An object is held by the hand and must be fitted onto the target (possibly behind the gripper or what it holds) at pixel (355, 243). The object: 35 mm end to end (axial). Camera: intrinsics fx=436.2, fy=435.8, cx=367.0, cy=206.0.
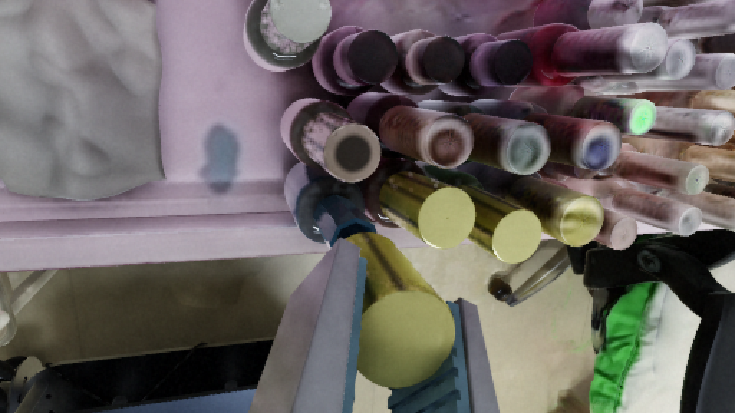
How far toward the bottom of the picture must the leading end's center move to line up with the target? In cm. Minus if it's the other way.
0.11
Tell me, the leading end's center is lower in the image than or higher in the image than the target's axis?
higher
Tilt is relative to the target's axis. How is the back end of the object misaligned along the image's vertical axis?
Tilted up
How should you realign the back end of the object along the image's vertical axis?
Tilt it down
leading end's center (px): (364, 270)
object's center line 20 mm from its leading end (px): (384, 304)
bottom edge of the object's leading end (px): (364, 306)
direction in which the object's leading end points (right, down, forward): [-0.22, -0.24, 0.95]
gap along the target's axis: 2.33 cm
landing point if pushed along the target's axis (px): (344, 240)
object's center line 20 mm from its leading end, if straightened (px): (389, 306)
